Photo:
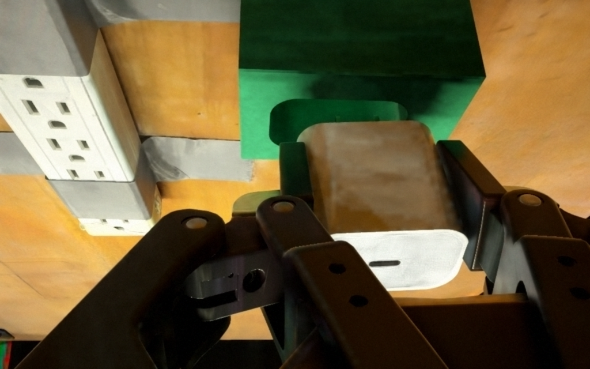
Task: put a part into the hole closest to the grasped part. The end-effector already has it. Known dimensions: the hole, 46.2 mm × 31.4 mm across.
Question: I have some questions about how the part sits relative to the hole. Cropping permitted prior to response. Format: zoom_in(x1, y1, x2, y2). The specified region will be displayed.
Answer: zoom_in(180, 0, 520, 340)
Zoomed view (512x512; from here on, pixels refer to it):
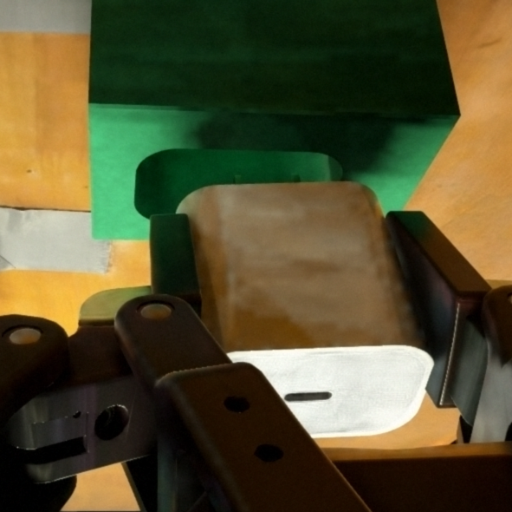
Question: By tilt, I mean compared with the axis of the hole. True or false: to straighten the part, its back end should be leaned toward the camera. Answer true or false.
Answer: false
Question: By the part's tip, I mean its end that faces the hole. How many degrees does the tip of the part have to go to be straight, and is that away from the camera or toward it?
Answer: 16°, toward the camera
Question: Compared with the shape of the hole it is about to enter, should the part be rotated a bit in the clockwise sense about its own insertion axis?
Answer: Yes
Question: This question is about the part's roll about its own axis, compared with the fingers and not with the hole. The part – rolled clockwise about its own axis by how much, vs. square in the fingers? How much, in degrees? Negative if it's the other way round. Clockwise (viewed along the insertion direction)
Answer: -1
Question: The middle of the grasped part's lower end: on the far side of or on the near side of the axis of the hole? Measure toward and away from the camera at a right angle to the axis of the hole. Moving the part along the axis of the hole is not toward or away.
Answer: near side
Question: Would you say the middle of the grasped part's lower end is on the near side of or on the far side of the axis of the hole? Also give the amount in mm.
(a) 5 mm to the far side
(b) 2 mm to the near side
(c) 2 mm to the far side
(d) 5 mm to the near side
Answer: d
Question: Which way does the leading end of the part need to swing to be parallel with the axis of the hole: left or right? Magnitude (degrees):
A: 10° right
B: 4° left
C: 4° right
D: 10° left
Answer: C
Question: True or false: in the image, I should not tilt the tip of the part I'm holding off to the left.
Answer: True
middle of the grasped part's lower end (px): [264, 181]
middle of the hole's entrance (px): [235, 190]
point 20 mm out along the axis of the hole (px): [240, 268]
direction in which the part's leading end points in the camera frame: [-0.06, -0.73, 0.68]
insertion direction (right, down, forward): [-0.02, -0.89, 0.45]
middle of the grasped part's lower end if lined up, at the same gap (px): [235, 196]
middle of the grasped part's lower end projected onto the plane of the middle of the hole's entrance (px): [264, 175]
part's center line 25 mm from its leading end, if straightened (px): [272, 282]
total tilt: 17°
